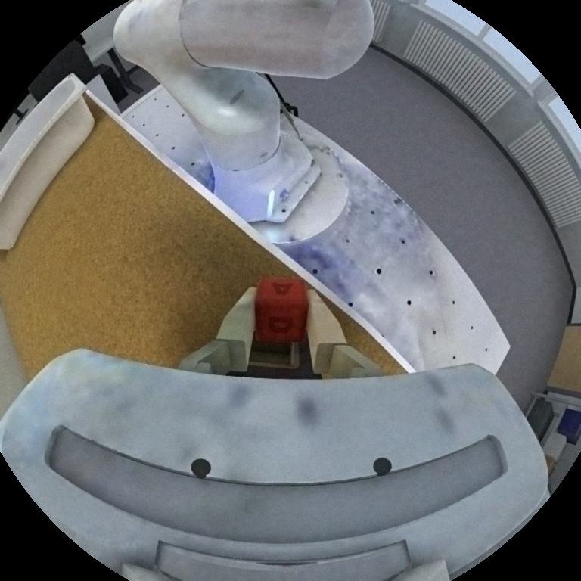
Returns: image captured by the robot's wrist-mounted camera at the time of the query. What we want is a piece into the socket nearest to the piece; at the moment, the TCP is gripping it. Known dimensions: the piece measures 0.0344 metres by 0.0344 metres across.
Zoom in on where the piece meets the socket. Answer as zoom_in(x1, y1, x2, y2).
zoom_in(200, 240, 360, 400)
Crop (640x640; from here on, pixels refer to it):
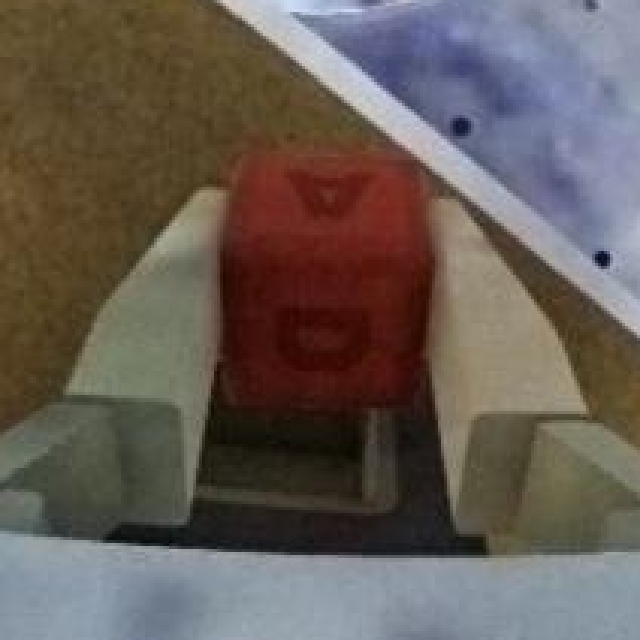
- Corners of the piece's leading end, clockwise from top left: (242, 298), (404, 303), (415, 415), (227, 409)

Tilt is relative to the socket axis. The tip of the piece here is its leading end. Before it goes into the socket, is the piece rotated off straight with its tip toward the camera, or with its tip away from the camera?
It's rotated with its tip away from the camera.

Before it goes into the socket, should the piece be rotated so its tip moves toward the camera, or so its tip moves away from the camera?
It should be rotated so its tip moves toward the camera.

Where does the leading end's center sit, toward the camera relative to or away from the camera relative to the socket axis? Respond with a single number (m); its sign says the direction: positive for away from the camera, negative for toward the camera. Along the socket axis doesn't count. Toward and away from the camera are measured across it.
0.0120

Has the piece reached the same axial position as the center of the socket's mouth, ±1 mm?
No
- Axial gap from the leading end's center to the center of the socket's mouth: 0.0088 m
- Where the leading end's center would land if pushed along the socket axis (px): (318, 392)
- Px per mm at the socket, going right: 5.5
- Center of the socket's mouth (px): (267, 423)
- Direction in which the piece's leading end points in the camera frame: [-0.06, 0.86, 0.50]

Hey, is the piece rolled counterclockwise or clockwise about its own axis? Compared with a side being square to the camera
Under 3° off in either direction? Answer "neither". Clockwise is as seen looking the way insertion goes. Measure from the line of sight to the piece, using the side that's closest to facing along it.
neither
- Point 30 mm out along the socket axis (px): (278, 275)

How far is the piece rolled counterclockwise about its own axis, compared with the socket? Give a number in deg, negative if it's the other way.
2

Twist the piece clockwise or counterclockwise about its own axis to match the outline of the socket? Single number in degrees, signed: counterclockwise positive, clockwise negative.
-2
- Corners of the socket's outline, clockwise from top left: (178, 356), (374, 376), (378, 502), (137, 477)

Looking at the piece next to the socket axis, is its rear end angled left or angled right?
Left

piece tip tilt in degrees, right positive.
3
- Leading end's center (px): (322, 353)
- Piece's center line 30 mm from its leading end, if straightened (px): (337, 205)
